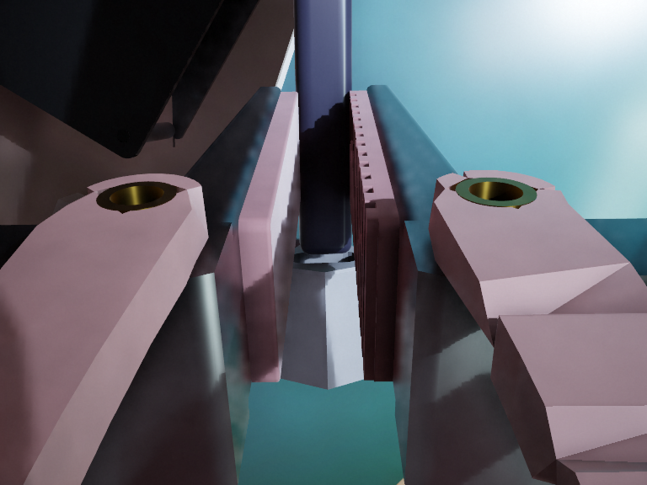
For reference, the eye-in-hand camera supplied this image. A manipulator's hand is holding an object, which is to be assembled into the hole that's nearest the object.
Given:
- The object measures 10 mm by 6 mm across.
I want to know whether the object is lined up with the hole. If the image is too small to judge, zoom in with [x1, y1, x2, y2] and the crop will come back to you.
[230, 100, 450, 320]
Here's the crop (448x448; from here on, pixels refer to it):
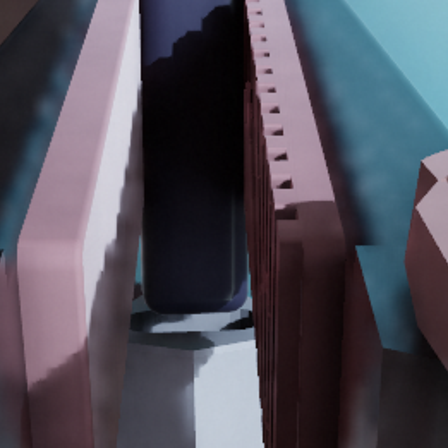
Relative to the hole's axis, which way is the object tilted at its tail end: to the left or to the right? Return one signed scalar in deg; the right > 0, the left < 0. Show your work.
Leading end at x=195, y=309
20 mm back along its center line: x=192, y=100
If it were straight, that would be at x=189, y=98
The difference has a component of 2.4 px to the right
At about 10.94 px/mm, that's 2.4 / 10.94 = 0.2 mm
Its tail end leans asin(0.2 / 20) = 1° that way, so its leading end points to the left
Final answer: 1
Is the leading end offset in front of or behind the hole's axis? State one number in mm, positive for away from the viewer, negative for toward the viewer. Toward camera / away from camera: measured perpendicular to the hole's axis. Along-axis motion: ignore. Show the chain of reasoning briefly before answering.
Leading end at x=195, y=309, hole at x=192, y=319
Gap along the axis ≈ 1.6 mm
Pushed straight in, it lands at x=195, y=325
Its miss has a component of 5.9 px toward the viewer
Scale that way ≈ 2.51 px/mm
Offset = 5.9 / 2.51 = 2.4 mm
Final answer: -2.4
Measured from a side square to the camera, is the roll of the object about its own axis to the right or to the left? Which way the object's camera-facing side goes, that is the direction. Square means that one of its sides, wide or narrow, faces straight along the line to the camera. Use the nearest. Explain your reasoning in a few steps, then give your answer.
Across its leading end, its midline runs from x=143, y=312 to x=245, y=307
Square to the camera, that would run from x=143, y=310 to x=246, y=309
So it's rolled about 6° to the right
Final answer: right
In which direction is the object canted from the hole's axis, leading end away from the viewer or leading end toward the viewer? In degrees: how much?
5 degrees away
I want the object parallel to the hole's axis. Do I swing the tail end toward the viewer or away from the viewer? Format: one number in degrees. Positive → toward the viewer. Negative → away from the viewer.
-5
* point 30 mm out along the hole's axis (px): x=184, y=4
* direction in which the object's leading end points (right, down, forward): [0.01, 0.96, 0.29]
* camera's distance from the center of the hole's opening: 11.9 cm
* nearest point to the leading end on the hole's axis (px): x=191, y=304
